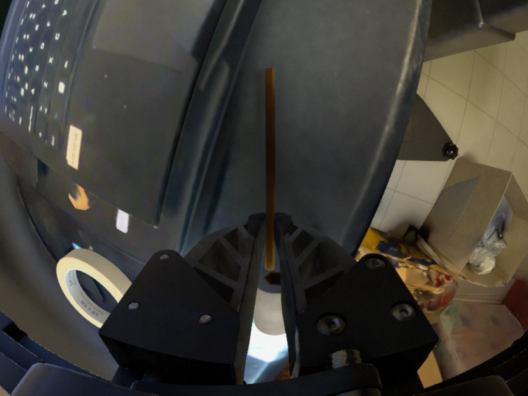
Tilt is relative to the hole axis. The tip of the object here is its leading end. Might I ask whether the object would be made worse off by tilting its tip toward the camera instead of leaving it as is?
Yes
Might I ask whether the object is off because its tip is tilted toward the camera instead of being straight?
Yes
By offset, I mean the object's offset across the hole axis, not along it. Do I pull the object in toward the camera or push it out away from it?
Push it out away from the camera, 1.7 mm.
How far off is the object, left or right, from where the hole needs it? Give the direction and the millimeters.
3.4 mm left
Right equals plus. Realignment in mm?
3.4 mm
